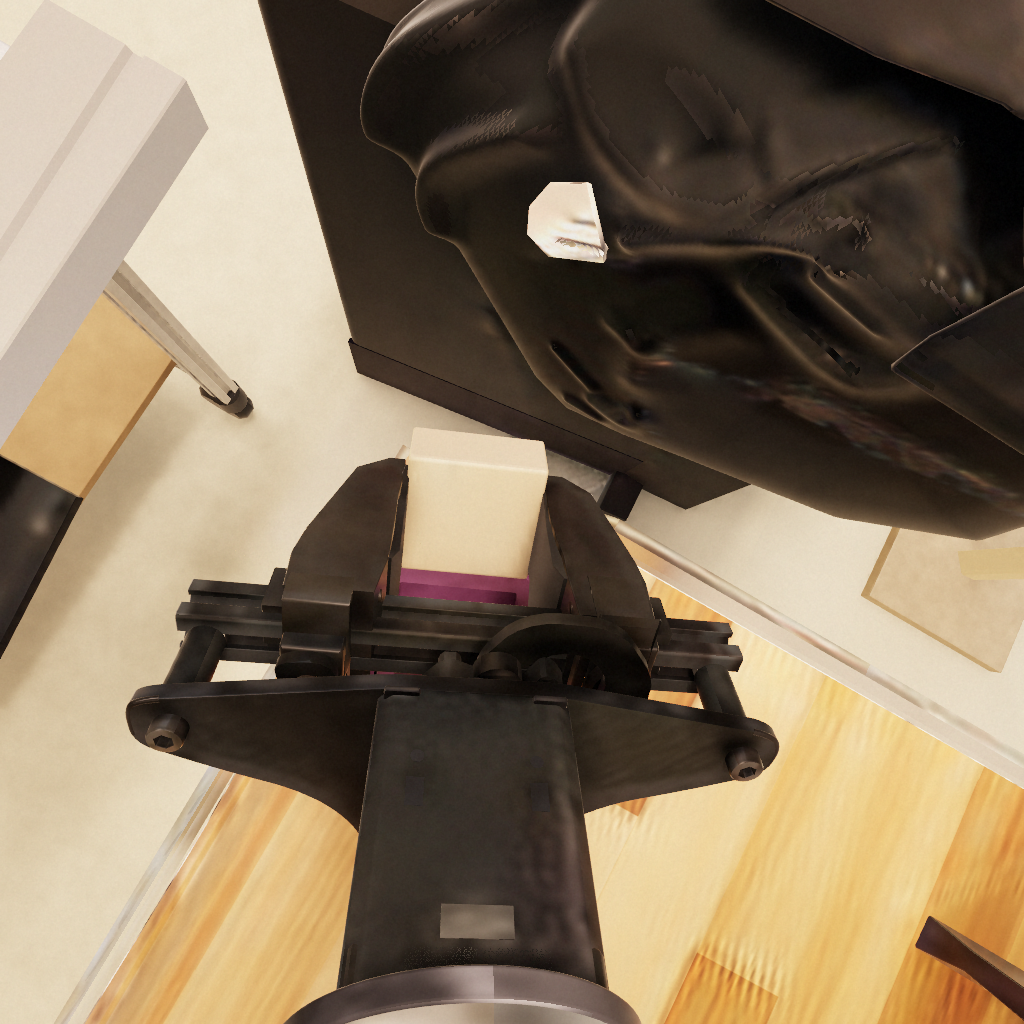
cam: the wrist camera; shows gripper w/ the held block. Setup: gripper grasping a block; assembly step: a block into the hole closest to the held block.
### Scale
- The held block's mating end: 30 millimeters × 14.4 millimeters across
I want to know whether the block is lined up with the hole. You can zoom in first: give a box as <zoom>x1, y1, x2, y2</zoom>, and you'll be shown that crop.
<zoom>320, 400, 590, 670</zoom>
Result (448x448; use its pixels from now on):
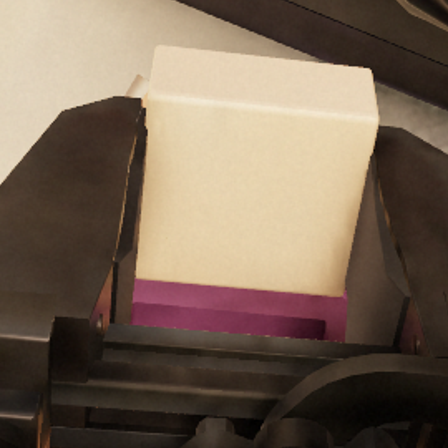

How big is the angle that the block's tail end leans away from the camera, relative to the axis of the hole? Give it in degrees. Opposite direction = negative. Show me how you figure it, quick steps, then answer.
If it were straight, the block would be seen about 58° from end-on
It's seen about 52° from end-on
Its tail end leans 58 - 52 = 6° toward the camera, so its leading end points away from the camera
Answer: -6

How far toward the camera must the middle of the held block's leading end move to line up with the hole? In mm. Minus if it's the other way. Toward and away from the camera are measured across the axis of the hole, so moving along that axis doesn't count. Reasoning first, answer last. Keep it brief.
Leading end at (240, 260), hole at (229, 339)
Gap along the axis ≈ 13.9 mm
Pushed straight in, it lands at (229, 337)
Its miss has a component of 1.3 px away from the camera
Scale that way ≈ 3.85 px/mm
Offset = 1.3 / 3.85 = 0.3 mm
Answer: 0.3

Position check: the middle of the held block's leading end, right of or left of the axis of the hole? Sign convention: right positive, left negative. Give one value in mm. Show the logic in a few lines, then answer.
Leading end at (240, 260), hole at (229, 339)
Gap along the axis ≈ 13.9 mm
Pushed straight in, it lands at (229, 337)
Its miss has a component of 1.0 px left
Scale that way ≈ 6.58 px/mm
Offset = 1.0 / 6.58 = 0.2 mm
Answer: -0.2

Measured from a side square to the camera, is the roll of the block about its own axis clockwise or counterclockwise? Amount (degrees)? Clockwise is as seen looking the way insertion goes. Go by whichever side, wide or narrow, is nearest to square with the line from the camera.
4° counterclockwise

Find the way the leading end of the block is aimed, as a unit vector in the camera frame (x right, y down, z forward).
[-0.15, 0.82, 0.55]

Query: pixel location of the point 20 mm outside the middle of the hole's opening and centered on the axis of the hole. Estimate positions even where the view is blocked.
(245, 226)
